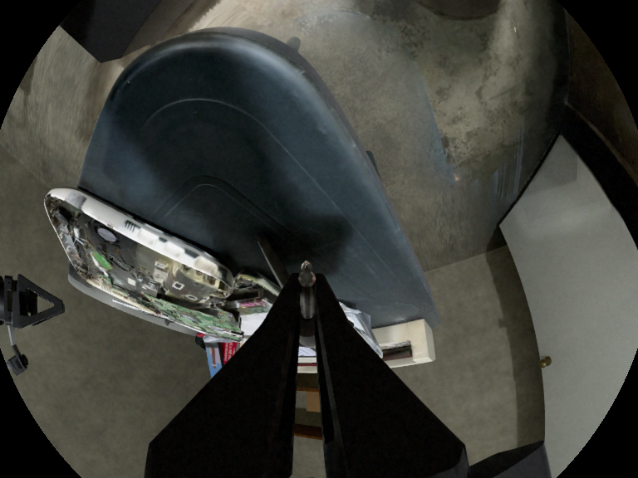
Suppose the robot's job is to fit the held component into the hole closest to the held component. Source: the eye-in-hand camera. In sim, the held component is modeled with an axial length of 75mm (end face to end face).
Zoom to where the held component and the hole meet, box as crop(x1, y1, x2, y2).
crop(260, 260, 360, 360)
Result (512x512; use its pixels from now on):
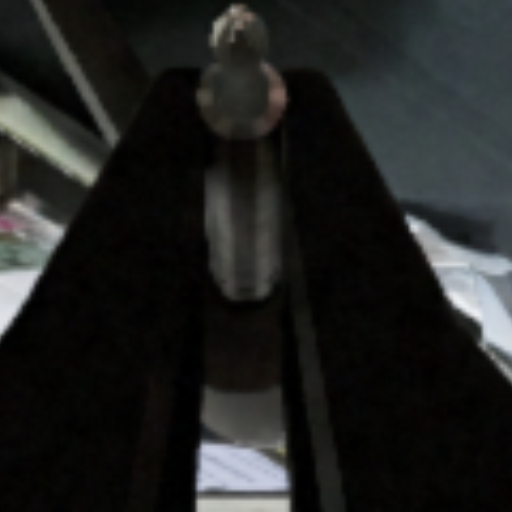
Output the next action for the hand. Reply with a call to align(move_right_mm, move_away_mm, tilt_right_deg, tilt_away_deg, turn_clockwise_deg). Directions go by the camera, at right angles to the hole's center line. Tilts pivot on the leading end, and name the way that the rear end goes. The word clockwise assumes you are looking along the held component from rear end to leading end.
align(-0.6, 0.5, -3, 5, 0)
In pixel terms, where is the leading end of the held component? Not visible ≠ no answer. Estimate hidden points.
[245, 270]
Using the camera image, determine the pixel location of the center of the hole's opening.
[240, 269]
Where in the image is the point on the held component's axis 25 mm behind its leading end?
[244, 220]
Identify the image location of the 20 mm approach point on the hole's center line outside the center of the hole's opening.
[224, 218]
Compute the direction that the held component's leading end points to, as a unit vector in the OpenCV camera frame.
[-0.04, 0.50, 0.87]
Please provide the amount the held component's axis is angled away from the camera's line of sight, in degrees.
11°
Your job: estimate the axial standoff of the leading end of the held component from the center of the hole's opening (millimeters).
0.4 mm
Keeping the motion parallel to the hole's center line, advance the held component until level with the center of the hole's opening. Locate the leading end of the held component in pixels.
[246, 271]
